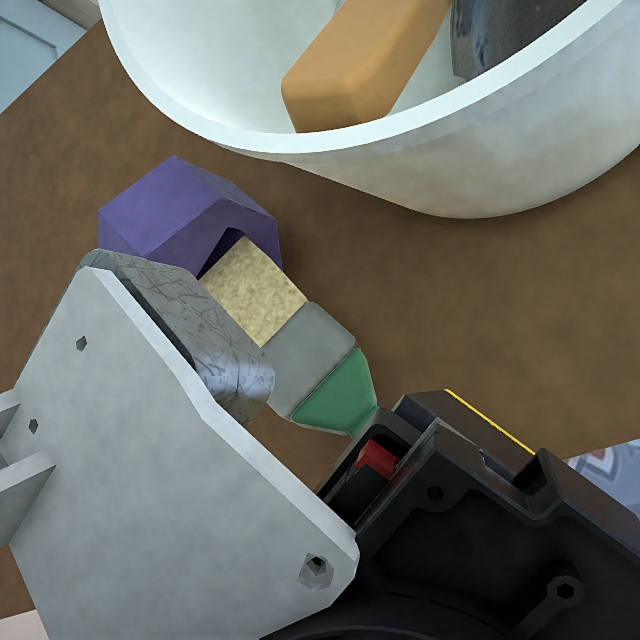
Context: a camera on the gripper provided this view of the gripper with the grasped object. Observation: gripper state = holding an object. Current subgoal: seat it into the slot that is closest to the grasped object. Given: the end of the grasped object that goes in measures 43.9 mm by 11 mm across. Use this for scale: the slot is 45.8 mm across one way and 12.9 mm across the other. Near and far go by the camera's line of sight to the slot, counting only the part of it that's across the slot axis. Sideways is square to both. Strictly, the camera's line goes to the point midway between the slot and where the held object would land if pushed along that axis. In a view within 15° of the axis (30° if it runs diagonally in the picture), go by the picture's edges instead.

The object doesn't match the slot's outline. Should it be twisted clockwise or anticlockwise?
anticlockwise
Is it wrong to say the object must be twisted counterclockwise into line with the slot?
No
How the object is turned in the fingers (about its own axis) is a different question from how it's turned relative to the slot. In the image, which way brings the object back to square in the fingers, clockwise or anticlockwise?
anticlockwise
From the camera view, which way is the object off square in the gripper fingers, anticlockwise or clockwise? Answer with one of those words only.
clockwise
